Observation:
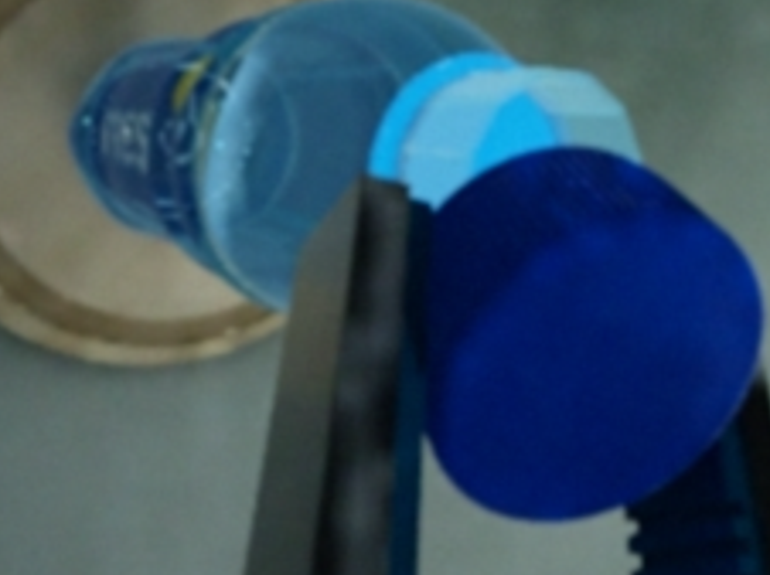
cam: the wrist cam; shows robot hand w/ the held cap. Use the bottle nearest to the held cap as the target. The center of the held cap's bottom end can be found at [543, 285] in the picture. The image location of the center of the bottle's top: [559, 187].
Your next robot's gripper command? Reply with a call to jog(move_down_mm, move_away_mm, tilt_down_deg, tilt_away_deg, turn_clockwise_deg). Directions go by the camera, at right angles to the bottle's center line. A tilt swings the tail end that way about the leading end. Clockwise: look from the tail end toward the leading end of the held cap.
jog(-13.8, 8.0, -22, 11, 0)
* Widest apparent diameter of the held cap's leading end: 312 px
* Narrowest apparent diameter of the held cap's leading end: 240 px
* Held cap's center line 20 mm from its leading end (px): [613, 382]
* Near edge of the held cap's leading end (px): [402, 251]
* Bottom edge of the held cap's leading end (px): [488, 412]
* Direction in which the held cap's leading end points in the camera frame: [-0.37, -0.37, 0.85]
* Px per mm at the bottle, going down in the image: 6.7
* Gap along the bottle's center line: 9.8 mm
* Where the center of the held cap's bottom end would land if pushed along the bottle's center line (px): [498, 272]
